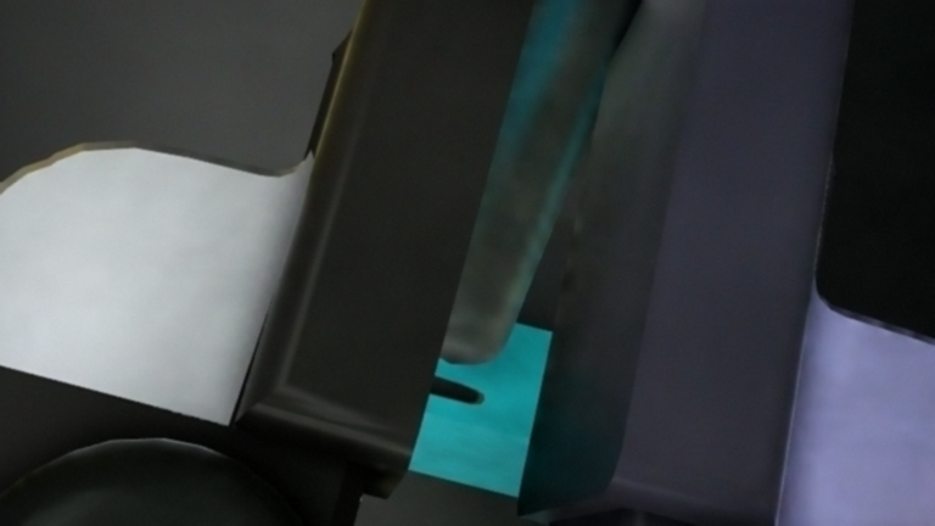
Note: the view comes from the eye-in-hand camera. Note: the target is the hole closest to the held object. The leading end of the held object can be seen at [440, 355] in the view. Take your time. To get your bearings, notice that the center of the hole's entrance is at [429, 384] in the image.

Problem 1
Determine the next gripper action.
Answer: Swing the held object's rear end 5 deg to the far side, pivoting on its leading end. Move the held object 2.3 mm to the far side. Then push it straight in.
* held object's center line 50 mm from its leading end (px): [491, 202]
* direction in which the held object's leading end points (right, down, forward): [-0.12, 0.38, 0.92]
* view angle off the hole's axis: 20 deg
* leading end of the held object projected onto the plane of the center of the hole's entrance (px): [429, 398]
